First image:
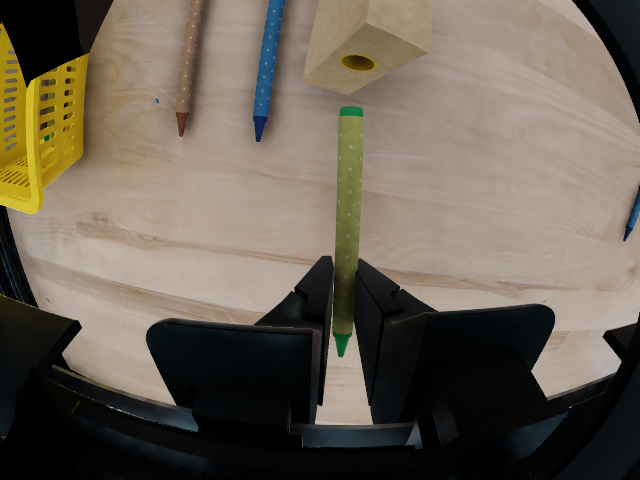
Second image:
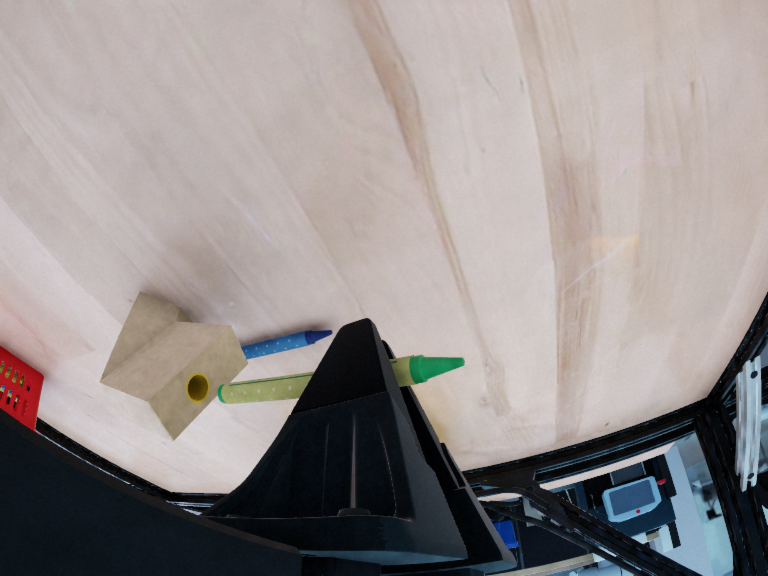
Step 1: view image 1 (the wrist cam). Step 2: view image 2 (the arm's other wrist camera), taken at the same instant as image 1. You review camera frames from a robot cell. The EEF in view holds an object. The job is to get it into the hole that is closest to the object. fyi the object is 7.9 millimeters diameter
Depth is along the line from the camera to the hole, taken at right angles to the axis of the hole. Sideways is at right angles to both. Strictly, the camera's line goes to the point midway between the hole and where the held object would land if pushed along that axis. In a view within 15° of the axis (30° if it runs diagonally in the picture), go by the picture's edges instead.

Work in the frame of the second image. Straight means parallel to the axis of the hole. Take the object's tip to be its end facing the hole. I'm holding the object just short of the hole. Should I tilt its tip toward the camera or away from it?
Toward the camera.
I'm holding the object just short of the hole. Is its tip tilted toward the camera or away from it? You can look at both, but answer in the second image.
Away from the camera.
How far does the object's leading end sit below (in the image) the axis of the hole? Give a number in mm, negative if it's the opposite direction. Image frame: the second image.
-0.1
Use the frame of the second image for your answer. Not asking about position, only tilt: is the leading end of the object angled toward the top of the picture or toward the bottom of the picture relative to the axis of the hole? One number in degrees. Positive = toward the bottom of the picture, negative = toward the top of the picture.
11
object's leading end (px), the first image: [351, 108]
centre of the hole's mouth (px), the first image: [357, 63]
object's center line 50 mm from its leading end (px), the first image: [346, 259]
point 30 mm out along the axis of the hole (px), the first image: [344, 148]
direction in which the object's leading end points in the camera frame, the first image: [0.02, -0.96, -0.29]
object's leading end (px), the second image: [224, 393]
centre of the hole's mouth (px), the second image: [198, 387]
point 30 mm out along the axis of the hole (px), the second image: [249, 399]
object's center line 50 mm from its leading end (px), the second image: [330, 382]
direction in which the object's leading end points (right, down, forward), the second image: [-0.88, 0.23, 0.41]
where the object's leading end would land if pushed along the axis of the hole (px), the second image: [198, 387]
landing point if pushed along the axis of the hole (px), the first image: [358, 63]
